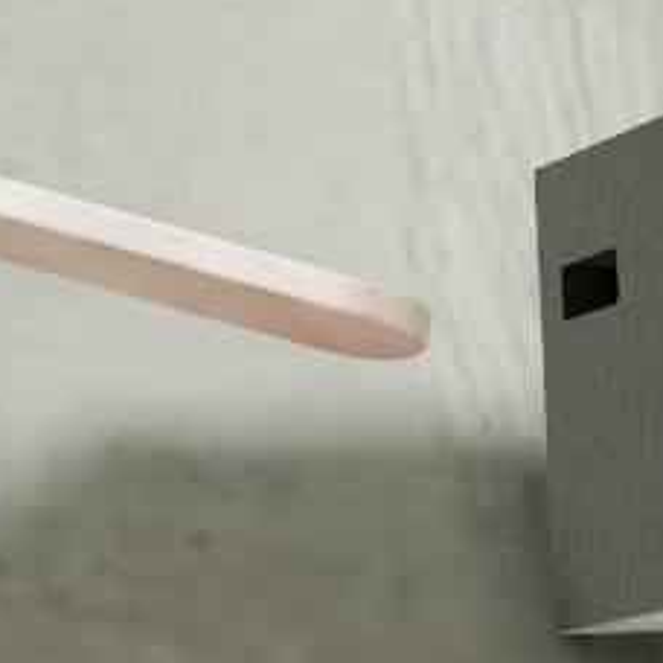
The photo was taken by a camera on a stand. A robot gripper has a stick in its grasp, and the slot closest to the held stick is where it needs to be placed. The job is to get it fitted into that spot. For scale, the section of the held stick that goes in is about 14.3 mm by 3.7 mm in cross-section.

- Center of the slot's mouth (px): (589, 284)
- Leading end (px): (422, 338)
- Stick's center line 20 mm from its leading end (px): (229, 284)
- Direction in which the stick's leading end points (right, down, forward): [0.89, 0.25, 0.38]
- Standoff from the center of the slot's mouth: 17 mm
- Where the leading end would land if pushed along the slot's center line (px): (590, 336)
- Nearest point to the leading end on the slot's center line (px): (420, 286)
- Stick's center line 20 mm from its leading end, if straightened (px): (218, 340)
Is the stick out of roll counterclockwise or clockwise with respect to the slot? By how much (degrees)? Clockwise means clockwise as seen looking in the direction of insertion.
5° counterclockwise
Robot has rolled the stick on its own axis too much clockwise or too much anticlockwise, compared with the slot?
anticlockwise
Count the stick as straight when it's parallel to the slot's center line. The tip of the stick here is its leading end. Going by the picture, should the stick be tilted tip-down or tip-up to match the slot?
tip-up
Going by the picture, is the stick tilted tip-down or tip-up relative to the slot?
tip-down
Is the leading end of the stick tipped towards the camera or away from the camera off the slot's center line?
Away
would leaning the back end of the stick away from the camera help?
yes
